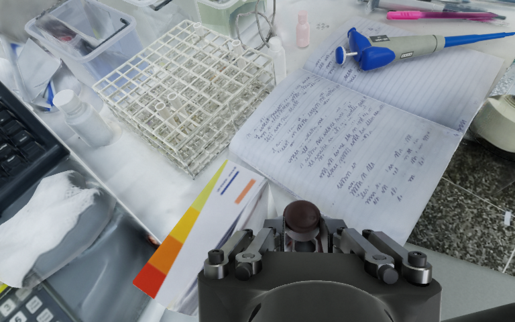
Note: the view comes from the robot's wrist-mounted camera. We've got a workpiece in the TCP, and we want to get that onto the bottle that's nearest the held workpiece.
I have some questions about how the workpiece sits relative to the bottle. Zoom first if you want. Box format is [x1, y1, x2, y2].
[240, 200, 340, 300]
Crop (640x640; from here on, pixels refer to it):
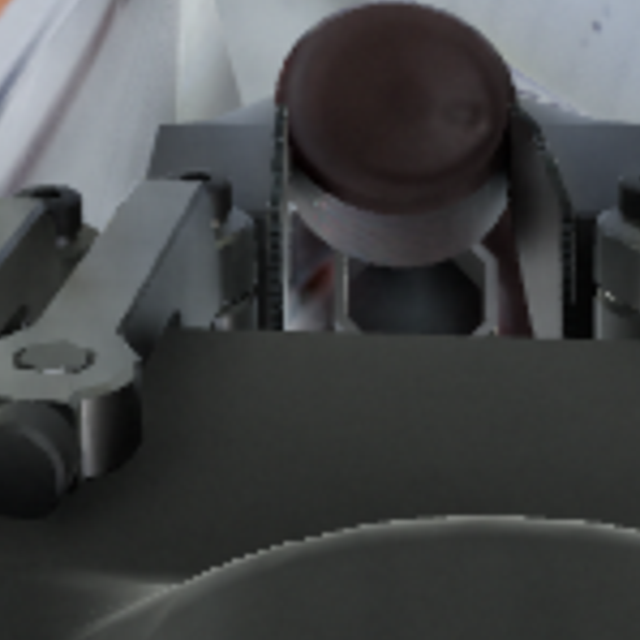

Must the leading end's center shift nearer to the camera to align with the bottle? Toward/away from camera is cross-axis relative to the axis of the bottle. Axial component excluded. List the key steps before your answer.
Leading end at (396, 160), bottle at (415, 288)
Gap along the axis ≈ 32.9 mm
Pushed straight on, it lands at (397, 249)
Its miss has a component of 37.6 px further from the camera
Scale that way ≈ 7.49 px/mm
Offset = 37.6 / 7.49 = 5.0 mm
So: Yes

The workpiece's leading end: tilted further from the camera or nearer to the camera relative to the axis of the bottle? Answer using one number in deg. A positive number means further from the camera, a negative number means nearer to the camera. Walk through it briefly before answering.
Leading end at (396, 160)
10 mm back along its center line: (397, 119)
If it were straight, that would be at (396, 129)
The difference has a component of 10.0 px further from the camera
At about 8.3 px/mm, that's 10.0 / 8.3 = 1.2 mm
Its top leans asin(1.2 / 10) = 7° that way, so its leading end points nearer to the camera
So: -7
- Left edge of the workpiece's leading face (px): (280, 156)
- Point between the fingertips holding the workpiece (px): (392, 120)
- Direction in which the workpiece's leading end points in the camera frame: [0.10, 0.63, 0.77]
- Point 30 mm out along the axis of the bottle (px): (417, 211)
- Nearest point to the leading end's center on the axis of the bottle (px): (417, 202)
